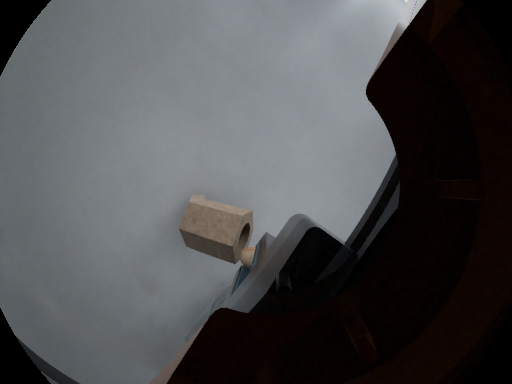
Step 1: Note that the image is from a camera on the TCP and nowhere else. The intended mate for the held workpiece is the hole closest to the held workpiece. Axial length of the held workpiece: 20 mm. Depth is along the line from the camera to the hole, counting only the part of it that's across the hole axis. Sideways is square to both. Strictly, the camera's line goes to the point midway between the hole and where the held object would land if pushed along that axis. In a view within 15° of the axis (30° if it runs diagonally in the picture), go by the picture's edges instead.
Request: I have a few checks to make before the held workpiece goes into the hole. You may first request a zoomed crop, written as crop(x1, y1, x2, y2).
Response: crop(180, 210, 290, 320)
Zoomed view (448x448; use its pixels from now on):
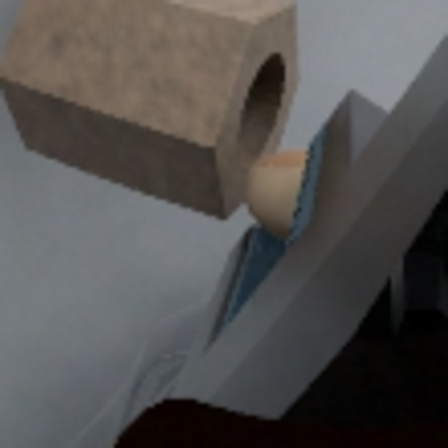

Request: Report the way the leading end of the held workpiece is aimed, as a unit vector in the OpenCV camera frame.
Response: [-0.93, -0.18, 0.33]

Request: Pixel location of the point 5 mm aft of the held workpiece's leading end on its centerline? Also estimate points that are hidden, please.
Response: (281, 189)

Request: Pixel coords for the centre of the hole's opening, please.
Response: (262, 109)

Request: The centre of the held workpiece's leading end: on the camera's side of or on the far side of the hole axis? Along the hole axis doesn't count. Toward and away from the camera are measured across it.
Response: Camera's side

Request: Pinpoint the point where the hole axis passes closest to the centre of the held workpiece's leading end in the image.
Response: (281, 114)

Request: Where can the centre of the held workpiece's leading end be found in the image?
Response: (247, 179)

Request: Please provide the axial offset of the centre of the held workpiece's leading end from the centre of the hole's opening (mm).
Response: 3.0 mm

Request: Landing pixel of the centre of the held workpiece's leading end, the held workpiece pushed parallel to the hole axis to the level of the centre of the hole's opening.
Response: (227, 173)
